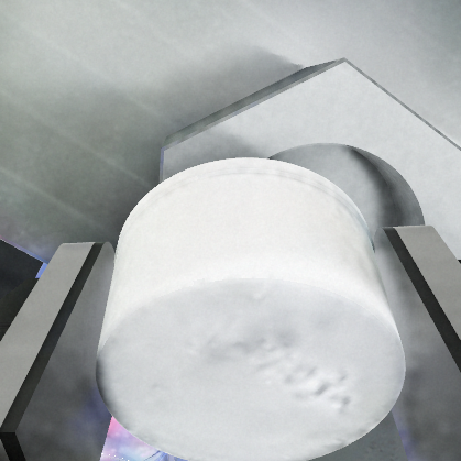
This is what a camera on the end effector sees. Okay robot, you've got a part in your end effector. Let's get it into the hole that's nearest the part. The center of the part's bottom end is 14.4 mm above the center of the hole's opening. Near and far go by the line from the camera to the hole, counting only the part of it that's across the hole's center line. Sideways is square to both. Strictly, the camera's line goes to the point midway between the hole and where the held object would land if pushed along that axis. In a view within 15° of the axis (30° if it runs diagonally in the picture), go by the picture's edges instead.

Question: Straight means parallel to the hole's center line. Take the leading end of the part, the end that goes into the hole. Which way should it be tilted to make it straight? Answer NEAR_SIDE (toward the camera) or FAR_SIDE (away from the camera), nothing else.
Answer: FAR_SIDE
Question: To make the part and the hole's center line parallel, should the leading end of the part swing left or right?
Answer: left
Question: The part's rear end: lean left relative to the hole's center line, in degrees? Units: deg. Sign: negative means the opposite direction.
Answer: 14
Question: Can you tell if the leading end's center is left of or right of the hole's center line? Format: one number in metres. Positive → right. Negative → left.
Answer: -0.012
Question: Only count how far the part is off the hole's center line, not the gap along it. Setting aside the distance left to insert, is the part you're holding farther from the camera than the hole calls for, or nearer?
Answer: Nearer
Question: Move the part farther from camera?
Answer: Yes
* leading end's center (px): [242, 269]
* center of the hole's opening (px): [316, 254]
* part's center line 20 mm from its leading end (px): [246, 369]
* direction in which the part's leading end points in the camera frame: [0.04, -0.62, 0.78]
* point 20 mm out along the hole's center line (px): [349, 293]
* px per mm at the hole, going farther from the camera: 4.9
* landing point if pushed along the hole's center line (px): [234, 244]
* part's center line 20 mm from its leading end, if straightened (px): [259, 321]
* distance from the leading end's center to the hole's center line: 0.016 m
